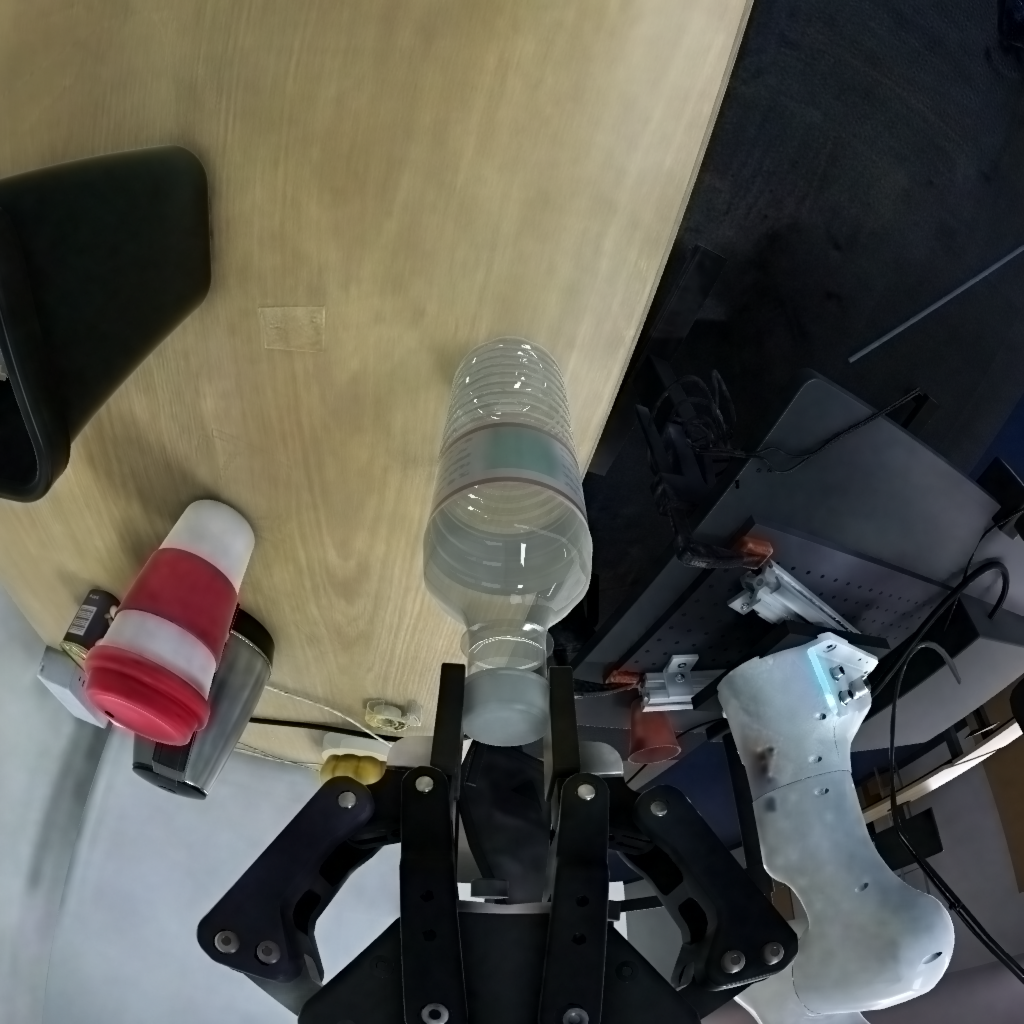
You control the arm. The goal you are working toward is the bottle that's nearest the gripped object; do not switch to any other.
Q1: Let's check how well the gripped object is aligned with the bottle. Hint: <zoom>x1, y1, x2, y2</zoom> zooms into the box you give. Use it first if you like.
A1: <zoom>410, 610, 580, 780</zoom>
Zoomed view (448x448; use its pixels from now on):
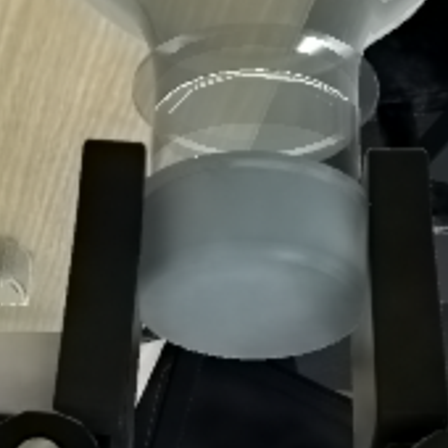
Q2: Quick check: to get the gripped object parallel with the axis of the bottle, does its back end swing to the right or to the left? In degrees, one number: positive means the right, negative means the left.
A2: 1
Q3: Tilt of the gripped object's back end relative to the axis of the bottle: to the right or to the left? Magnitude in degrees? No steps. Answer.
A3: Left, 1°
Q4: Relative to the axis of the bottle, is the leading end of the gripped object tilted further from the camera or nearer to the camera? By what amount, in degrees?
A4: Further, 6°
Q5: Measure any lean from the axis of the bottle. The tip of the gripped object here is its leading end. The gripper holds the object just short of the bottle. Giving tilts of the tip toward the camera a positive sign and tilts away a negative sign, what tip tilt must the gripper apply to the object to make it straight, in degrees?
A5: +6°
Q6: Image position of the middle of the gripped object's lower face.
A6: (251, 220)
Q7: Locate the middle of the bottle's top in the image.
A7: (255, 124)
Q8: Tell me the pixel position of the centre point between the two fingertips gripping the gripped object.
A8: (252, 198)
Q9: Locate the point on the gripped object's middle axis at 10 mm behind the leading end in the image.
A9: (250, 293)
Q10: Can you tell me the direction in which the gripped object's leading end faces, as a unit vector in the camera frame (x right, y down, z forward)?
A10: [0.01, -0.61, 0.79]
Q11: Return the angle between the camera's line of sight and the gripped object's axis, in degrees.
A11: 58°
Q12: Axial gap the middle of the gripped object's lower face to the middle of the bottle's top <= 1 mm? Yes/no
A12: No
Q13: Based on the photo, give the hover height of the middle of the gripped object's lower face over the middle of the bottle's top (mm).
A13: 13 mm
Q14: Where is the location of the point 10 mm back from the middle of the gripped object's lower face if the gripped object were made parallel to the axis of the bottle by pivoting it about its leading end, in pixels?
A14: (251, 297)
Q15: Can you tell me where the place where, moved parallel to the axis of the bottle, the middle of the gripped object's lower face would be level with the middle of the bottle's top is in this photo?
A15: (252, 123)
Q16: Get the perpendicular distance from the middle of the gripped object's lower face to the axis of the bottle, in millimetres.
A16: 0 mm
